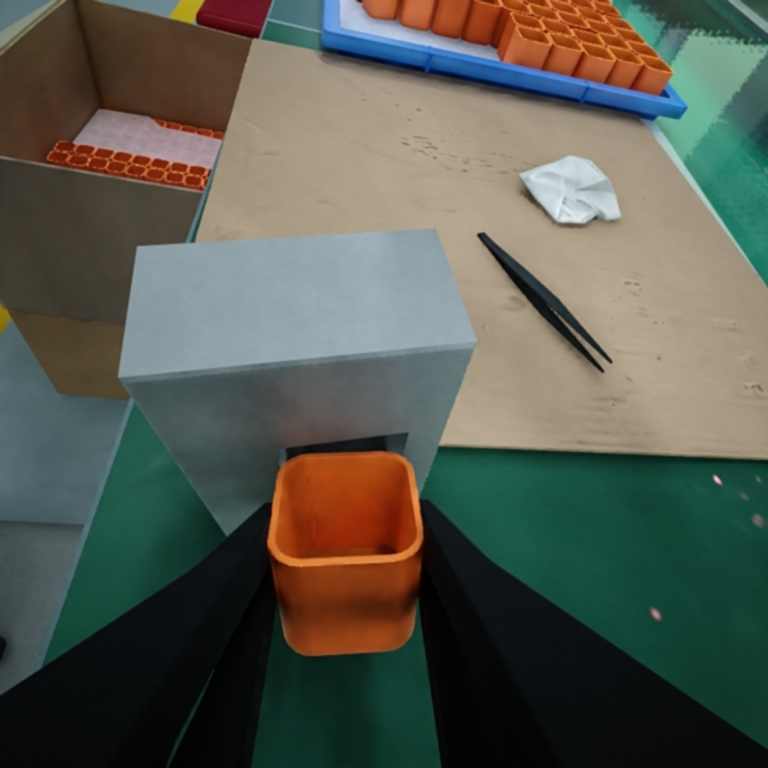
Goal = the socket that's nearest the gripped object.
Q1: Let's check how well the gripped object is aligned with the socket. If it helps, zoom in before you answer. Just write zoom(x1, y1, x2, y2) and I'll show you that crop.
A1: zoom(200, 380, 510, 690)
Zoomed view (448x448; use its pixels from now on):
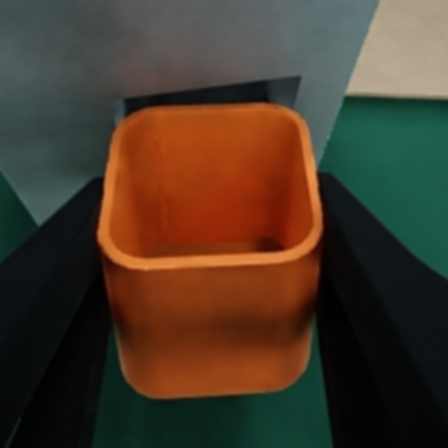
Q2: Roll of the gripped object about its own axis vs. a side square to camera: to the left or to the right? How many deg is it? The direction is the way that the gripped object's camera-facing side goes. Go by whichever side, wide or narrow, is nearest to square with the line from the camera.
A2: 1° left
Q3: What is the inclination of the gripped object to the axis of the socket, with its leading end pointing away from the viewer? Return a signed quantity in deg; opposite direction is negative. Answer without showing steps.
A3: 24
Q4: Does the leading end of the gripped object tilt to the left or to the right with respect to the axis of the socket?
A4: Right
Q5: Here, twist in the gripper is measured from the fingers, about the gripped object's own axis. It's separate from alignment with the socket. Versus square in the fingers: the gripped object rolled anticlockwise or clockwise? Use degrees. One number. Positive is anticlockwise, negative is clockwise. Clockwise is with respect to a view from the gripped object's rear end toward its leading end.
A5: 0
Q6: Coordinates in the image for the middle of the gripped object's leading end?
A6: (212, 175)
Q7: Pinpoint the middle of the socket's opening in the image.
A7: (207, 131)
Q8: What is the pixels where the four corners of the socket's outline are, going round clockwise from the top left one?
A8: (108, 100), (302, 75), (282, 154), (129, 177)
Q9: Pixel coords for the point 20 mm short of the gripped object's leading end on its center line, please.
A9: (214, 268)
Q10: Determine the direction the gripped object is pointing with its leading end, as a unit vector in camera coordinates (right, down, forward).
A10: [-0.07, -0.54, 0.84]
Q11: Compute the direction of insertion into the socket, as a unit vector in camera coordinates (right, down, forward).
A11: [-0.18, -0.82, 0.54]
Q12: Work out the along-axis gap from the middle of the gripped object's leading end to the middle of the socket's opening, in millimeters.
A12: 8.8
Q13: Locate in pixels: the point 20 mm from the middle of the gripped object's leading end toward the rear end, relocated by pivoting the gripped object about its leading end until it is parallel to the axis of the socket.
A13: (229, 288)
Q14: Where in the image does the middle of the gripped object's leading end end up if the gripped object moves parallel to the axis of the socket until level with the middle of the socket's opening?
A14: (206, 131)
